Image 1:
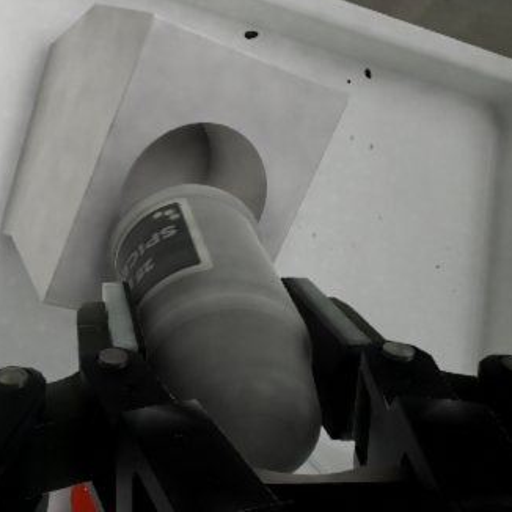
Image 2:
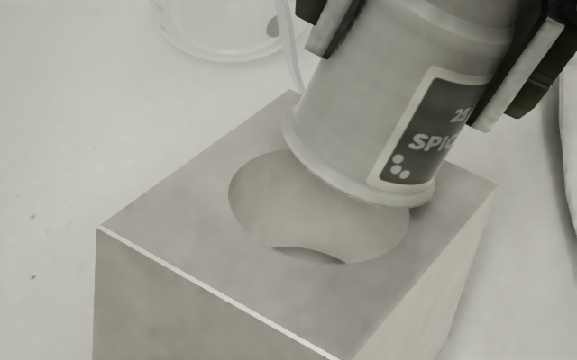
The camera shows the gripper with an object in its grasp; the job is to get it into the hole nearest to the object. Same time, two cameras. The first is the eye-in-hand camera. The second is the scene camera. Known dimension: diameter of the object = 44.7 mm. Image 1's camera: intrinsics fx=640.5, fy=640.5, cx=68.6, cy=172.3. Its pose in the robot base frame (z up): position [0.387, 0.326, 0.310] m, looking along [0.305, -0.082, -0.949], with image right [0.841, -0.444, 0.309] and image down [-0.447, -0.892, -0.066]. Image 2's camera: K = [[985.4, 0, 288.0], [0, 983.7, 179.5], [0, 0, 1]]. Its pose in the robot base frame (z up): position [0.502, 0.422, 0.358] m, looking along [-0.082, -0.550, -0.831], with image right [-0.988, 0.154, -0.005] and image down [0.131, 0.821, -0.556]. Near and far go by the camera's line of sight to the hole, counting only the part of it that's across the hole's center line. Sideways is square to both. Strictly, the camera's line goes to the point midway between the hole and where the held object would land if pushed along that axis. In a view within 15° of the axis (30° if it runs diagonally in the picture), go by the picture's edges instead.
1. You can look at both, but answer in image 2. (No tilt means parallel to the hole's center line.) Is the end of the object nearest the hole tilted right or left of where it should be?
left
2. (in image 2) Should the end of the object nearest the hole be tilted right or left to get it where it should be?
right
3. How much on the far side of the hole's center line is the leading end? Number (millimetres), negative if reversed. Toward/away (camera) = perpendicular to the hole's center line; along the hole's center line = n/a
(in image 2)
11.8
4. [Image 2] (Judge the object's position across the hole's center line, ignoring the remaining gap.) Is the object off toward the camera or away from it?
away
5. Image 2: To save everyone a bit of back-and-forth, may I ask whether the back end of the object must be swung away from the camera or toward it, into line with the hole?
Toward
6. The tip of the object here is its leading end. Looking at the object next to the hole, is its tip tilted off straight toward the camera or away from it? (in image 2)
Its tip is tilted off toward the camera.
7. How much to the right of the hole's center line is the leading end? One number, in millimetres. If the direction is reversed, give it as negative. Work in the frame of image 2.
7.0
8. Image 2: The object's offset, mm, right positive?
7.0 mm
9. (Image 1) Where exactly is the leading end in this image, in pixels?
(183, 250)
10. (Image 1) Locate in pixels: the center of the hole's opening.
(195, 201)
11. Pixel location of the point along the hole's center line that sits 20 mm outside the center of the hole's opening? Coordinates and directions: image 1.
(227, 225)
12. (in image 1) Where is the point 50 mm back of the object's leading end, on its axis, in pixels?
(223, 367)
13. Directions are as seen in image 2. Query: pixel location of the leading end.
(355, 159)
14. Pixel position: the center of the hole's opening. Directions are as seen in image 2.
(319, 201)
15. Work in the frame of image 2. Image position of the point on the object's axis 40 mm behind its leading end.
(424, 33)
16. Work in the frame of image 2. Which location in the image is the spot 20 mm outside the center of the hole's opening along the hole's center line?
(332, 139)
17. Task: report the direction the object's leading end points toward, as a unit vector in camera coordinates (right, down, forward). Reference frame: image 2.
[-0.39, 0.77, 0.50]
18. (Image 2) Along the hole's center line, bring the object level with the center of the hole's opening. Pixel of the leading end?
(350, 181)
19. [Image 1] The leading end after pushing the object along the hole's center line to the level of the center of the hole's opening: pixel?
(172, 240)
